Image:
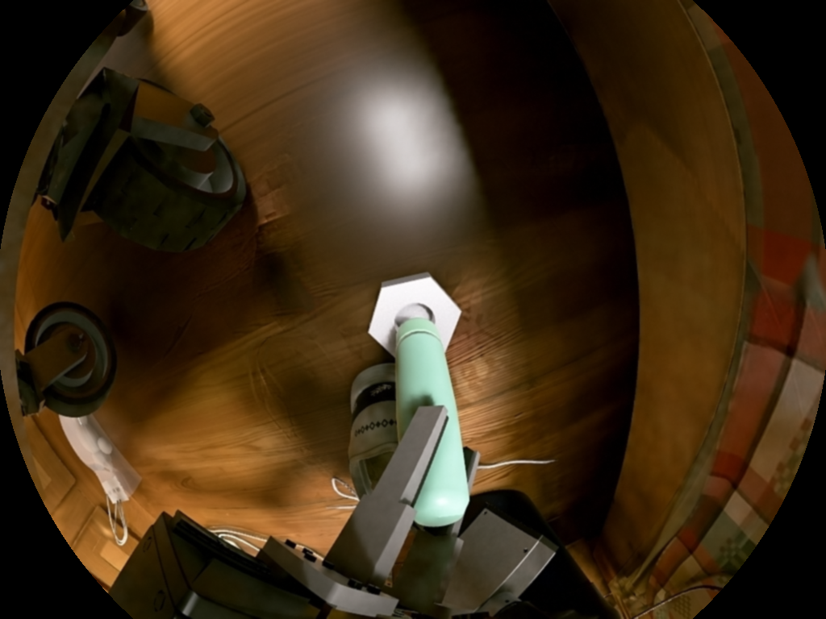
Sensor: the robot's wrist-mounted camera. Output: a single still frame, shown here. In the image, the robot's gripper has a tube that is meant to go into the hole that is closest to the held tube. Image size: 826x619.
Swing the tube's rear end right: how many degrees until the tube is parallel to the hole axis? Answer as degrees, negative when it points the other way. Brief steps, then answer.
Leading end at (417, 335)
50 mm back along its center line: (421, 370)
If it were straight, that would be at (424, 366)
The difference has a component of 3.4 px left
At about 1.52 px/mm, that's 3.4 / 1.52 = 2.2 mm
Its rear end leans asin(2.2 / 50) = 3° that way, so its leading end points right
=> 3

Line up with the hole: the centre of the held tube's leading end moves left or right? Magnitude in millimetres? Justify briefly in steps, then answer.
Leading end at (417, 335), hole at (414, 322)
Gap along the axis ≈ 30.3 mm
Pushed straight in, it lands at (414, 322)
Its miss has a component of 0.3 px left
Scale that way ≈ 1.1 px/mm
Offset = 0.3 / 1.1 = 0.3 mm
=> 0.3 mm right

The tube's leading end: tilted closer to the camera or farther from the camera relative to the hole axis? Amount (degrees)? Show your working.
Leading end at (417, 335)
50 mm back along its center line: (421, 370)
If it were straight, that would be at (424, 366)
The difference has a component of 3.2 px farther from the camera
At about 1.29 px/mm, that's 3.2 / 1.29 = 2.5 mm
Its rear end leans asin(2.5 / 50) = 3° that way, so its leading end points closer to the camera
=> 3 degrees closer
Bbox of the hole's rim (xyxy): [394, 302, 435, 341]
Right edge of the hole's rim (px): (435, 318)
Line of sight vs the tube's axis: 28 degrees
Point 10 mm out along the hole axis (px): (415, 326)
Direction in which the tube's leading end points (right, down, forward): [-0.04, -0.38, 0.92]
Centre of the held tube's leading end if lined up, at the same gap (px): (417, 336)
